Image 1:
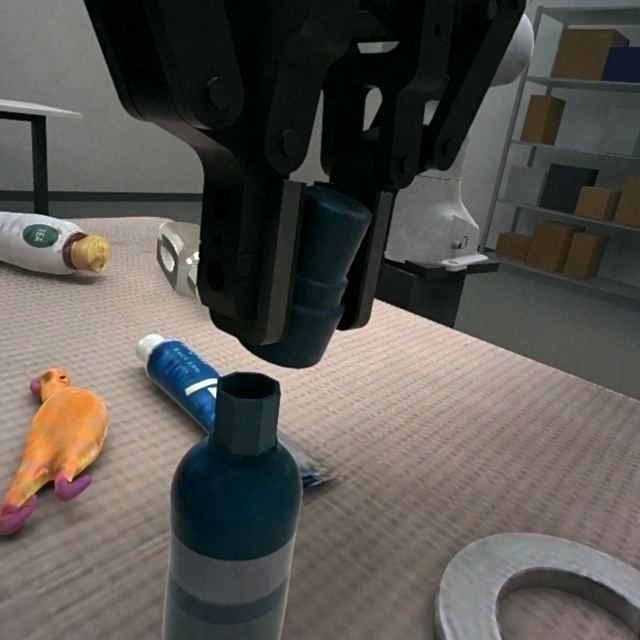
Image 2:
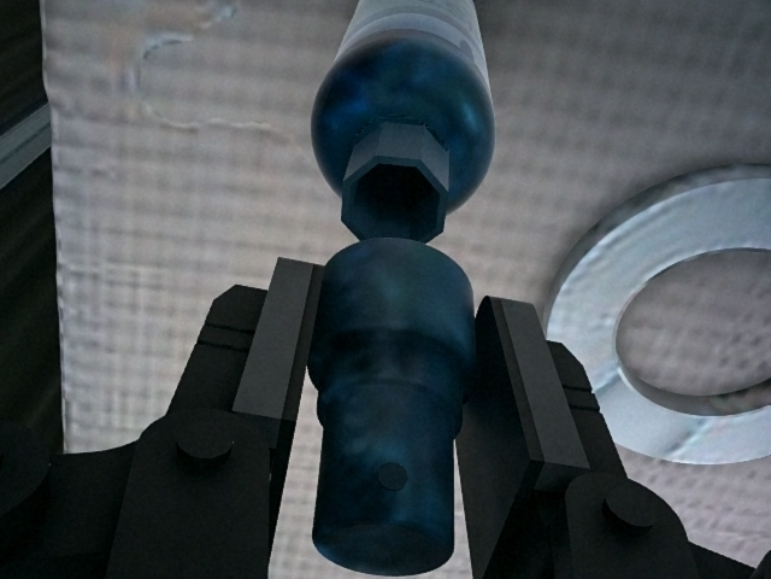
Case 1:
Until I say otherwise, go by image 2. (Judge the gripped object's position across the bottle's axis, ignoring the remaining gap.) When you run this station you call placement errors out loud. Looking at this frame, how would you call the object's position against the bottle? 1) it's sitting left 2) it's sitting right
2

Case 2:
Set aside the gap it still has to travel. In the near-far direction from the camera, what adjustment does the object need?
Move it nearer the camera.

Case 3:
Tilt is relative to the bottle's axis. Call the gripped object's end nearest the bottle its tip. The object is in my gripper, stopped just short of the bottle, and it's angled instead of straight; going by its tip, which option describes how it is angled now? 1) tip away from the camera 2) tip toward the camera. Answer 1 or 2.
2
